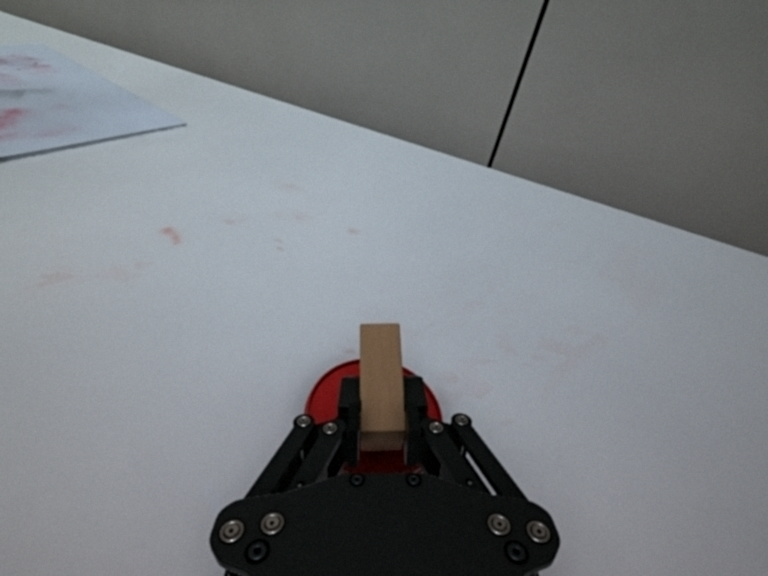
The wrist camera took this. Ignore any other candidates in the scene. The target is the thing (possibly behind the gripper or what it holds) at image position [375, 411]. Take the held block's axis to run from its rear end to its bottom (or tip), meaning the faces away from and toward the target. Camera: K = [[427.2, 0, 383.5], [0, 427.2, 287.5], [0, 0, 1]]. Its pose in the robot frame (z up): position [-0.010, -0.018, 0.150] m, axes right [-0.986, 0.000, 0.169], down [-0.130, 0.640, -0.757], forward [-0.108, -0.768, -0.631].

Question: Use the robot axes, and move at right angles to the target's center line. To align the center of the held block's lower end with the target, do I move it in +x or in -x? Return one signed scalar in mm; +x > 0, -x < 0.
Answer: 0.2
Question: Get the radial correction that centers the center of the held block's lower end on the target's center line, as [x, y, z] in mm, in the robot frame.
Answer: [0.2, 0.7, 0.0]
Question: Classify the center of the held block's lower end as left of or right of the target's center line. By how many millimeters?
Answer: 0.0 mm
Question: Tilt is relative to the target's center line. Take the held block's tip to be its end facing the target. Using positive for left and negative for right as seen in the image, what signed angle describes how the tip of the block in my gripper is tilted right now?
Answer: -4°
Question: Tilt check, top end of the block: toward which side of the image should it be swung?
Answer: Right
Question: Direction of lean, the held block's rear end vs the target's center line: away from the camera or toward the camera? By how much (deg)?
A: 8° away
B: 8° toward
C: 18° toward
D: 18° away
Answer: C
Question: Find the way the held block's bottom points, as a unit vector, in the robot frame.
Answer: [-0.13, -0.29, -0.95]
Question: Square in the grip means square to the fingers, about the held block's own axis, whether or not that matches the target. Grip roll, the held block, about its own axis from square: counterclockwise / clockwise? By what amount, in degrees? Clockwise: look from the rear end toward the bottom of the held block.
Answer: Counterclockwise, 1°
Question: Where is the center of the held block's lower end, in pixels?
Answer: (379, 398)
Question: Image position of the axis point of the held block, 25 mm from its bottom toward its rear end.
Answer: (381, 377)
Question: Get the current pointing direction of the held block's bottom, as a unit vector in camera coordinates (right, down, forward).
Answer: [-0.03, 0.55, 0.83]
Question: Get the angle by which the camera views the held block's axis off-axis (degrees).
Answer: 19°
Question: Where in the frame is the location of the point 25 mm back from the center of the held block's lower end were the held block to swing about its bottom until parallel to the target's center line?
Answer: (389, 362)
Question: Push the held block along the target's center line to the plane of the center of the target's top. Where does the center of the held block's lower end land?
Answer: (376, 410)
